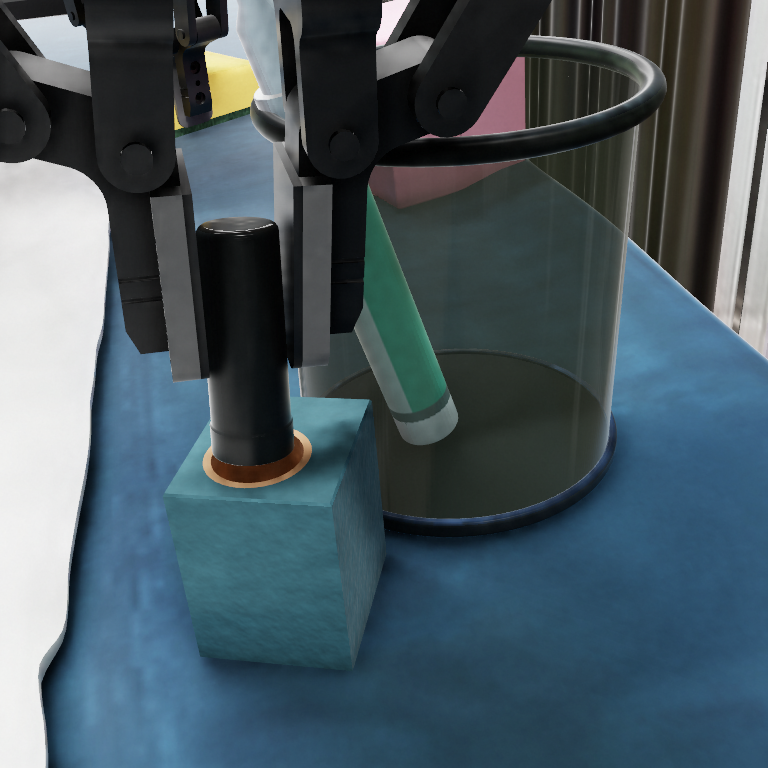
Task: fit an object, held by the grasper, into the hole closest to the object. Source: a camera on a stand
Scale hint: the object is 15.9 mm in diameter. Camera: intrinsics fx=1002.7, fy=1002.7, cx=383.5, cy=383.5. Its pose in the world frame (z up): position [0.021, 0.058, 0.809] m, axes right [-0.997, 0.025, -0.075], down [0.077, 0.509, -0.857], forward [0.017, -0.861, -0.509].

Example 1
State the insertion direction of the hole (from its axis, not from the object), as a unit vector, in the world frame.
[0.00, 0.00, -1.00]
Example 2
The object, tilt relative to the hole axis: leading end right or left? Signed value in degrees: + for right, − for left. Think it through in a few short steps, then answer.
Leading end at [253, 448]
30 mm back along its center line: [242, 301]
If it were straight, that would be at [230, 311]
The difference has a component of 14.3 px right
At about 5.54 px/mm, that's 14.3 / 5.54 = 2.6 mm
Its rear end leans asin(2.6 / 30) = 5° that way, so its leading end points left
=> -5
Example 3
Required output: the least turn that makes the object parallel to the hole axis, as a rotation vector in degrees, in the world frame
[-9, 3, 0]
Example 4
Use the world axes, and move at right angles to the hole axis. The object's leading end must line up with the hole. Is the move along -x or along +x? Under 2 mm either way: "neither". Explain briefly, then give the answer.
Move right ≈ 0.5 mm, along [-0.98, -0.18, 0.00]
Move to the far side ≈ -0.1 mm, along [0.18, -0.98, 0.00]
x: 0.5 × -0.98 + -0.1 × 0.18 = -0.5 mm
=> neither
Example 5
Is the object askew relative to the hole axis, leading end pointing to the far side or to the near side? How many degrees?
9° to the near side
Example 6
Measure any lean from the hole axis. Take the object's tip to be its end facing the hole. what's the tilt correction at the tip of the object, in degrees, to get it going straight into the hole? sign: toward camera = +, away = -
-9°
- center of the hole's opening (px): [257, 455]
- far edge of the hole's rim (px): [253, 430]
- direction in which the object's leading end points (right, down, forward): [0.02, 0.93, 0.36]
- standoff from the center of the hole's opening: 1.5 mm
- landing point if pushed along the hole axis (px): [254, 455]
